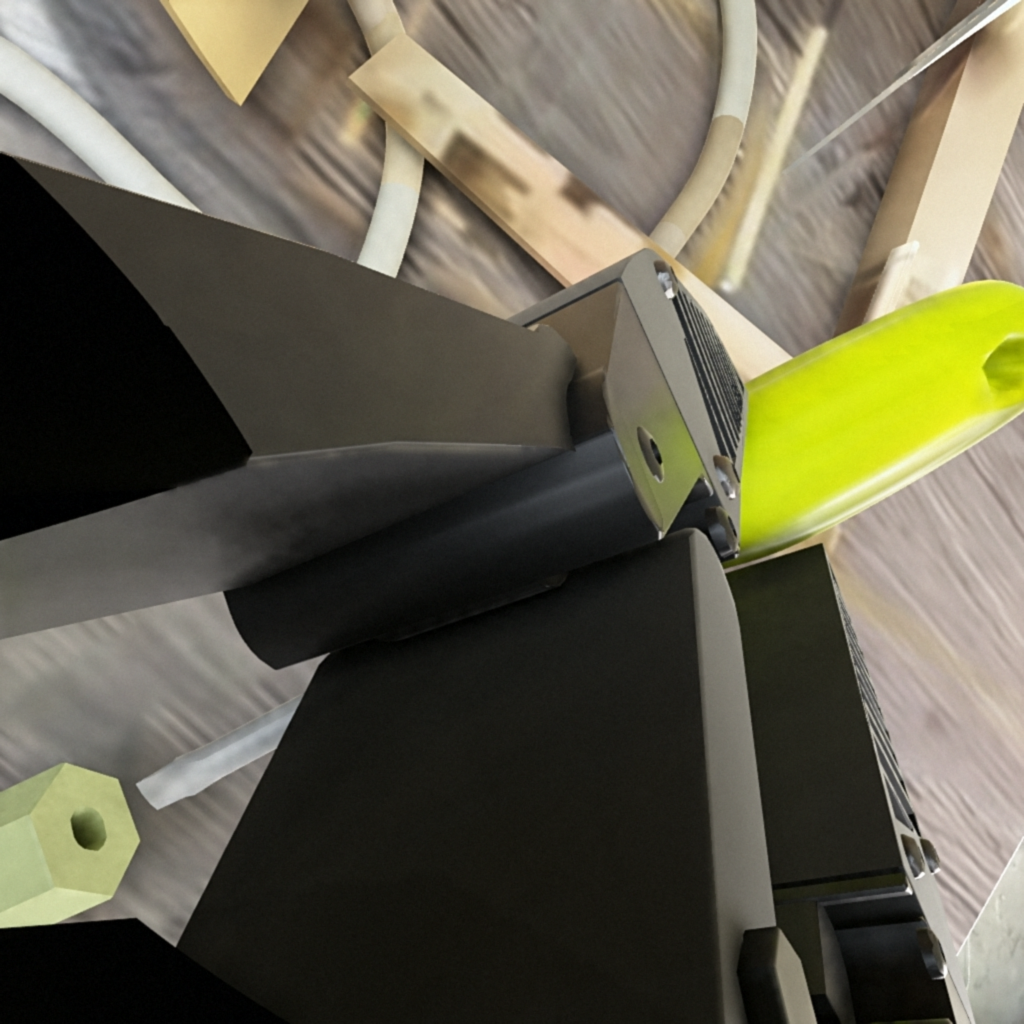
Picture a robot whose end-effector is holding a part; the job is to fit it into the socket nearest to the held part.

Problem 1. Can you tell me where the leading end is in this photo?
(146, 797)
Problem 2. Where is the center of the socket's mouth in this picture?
(89, 828)
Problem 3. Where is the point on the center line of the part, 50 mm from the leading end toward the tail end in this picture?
(426, 649)
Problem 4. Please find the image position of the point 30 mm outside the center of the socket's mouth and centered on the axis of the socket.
(254, 752)
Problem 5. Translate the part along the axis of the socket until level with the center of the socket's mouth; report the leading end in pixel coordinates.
(102, 817)
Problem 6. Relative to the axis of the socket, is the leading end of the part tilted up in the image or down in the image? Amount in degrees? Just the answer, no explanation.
Down, 3°
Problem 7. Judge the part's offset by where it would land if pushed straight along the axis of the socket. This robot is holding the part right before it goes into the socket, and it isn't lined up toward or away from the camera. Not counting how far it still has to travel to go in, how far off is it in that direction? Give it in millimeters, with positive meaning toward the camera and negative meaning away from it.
-3.4 mm
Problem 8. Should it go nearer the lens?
Yes
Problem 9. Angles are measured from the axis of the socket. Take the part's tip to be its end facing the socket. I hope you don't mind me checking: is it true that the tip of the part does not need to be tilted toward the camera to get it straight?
Yes
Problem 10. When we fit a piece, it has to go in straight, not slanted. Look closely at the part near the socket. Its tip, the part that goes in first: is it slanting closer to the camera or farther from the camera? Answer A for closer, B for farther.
A
